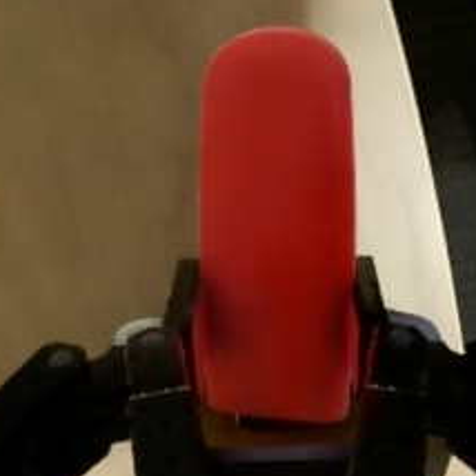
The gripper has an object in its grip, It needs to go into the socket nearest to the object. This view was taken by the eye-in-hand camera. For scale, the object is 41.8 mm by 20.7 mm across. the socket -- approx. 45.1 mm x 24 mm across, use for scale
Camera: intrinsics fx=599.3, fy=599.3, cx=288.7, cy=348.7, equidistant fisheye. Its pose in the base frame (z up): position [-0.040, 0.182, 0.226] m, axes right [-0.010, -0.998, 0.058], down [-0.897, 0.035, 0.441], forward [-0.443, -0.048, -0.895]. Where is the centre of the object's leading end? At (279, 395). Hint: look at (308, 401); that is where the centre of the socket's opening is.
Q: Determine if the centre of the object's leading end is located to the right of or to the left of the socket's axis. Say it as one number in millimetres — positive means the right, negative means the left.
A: -8.7
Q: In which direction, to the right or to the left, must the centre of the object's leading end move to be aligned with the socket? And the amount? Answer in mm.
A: Right, 8.7 mm
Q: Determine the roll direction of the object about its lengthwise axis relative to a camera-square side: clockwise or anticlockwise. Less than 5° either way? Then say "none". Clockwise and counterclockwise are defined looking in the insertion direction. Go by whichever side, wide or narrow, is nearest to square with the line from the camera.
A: Clockwise
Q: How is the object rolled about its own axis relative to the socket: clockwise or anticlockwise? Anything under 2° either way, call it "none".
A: Clockwise
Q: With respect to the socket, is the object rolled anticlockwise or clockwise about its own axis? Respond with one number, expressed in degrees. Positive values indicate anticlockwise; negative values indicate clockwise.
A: -11
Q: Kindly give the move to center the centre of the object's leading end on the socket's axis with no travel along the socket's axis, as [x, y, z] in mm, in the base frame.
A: [0.4, -8.9, -1.7]
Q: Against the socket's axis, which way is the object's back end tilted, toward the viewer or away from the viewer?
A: Away
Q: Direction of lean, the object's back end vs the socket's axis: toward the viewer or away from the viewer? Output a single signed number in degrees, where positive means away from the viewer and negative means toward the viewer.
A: +4
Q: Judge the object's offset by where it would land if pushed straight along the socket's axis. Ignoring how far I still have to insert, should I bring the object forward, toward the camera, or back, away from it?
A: I should bring it back.
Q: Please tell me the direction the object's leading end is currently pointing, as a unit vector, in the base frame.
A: [-0.98, 0.00, -0.19]
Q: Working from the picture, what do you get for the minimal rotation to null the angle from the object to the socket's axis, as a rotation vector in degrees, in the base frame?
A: [0, -3, 0]
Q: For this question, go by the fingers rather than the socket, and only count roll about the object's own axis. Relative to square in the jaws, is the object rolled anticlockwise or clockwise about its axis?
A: Clockwise
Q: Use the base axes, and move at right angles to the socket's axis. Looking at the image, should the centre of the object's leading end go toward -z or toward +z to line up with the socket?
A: -z
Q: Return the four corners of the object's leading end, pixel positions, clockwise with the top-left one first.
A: (220, 367), (350, 379), (346, 425), (204, 411)
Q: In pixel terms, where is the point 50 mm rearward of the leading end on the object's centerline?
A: (279, 248)
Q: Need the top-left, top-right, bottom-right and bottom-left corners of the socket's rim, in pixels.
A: (236, 378), (372, 372), (385, 426), (235, 433)
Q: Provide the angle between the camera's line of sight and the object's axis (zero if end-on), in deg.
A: 49°
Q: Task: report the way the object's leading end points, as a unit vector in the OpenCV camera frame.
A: [0.00, 0.80, 0.60]
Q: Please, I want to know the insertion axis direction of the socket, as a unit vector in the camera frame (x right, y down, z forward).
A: [0.00, 0.76, 0.65]
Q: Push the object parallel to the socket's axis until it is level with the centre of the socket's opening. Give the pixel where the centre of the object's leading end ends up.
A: (279, 406)
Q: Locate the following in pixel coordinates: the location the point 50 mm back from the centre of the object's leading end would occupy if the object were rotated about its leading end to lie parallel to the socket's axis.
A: (278, 253)
